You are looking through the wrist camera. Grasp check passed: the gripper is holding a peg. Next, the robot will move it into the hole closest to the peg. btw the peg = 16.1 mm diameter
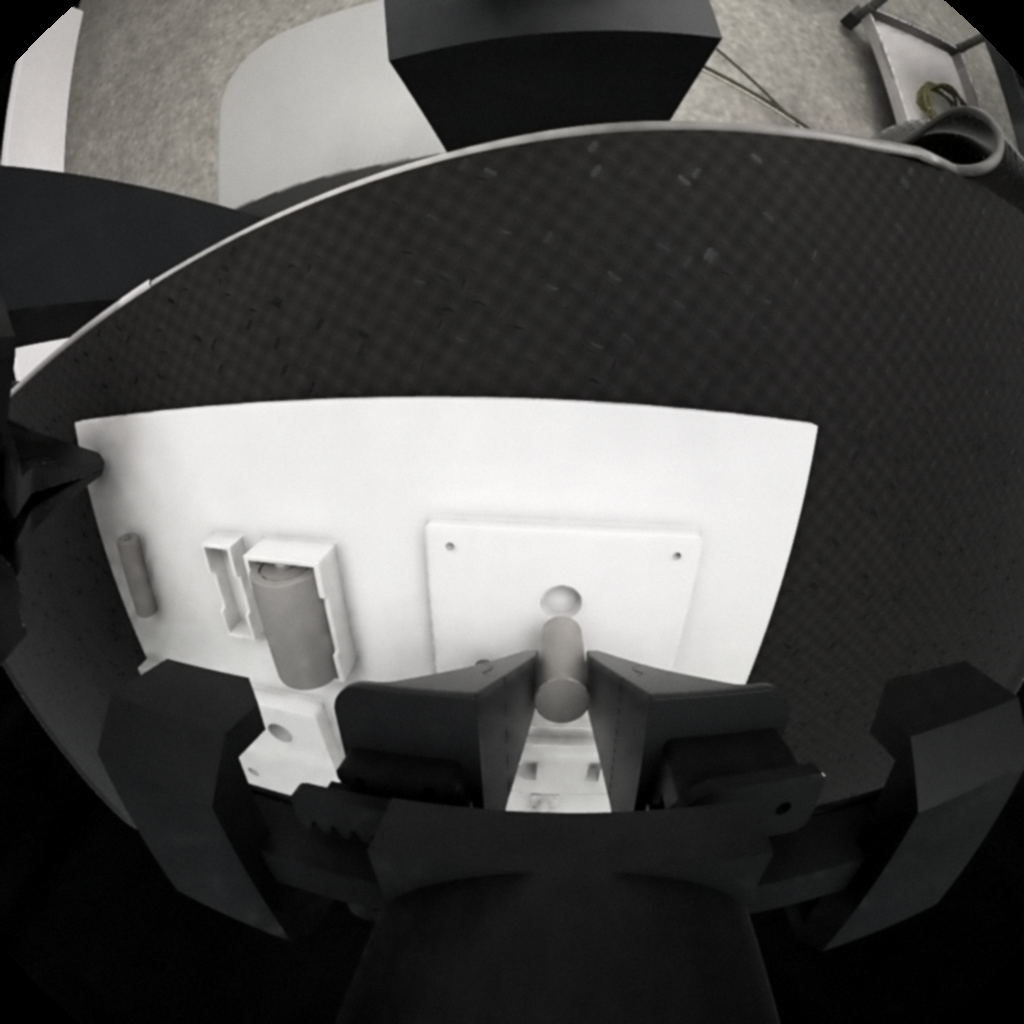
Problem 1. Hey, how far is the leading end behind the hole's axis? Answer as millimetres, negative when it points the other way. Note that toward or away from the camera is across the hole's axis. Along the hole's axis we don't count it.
+3.3
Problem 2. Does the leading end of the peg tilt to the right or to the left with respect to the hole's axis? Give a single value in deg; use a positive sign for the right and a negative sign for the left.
0
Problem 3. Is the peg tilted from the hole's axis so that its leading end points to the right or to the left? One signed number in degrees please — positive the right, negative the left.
0
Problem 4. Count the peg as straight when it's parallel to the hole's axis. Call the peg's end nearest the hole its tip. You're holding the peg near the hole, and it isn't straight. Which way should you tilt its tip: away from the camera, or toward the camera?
toward
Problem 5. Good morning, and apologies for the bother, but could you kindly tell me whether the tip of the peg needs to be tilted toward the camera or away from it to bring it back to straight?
Toward
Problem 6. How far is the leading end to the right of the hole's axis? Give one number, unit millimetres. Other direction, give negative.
-0.3
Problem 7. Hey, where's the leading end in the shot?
(561, 634)
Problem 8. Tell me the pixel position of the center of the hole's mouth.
(561, 603)
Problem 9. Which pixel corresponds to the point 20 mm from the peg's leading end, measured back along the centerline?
(561, 657)
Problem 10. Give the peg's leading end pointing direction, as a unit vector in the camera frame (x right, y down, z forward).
[0.09, -0.15, 0.98]
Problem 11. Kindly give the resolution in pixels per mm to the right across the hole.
2.4
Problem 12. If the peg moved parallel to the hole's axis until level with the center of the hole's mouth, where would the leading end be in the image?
(560, 609)
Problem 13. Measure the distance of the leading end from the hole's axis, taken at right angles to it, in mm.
3.3
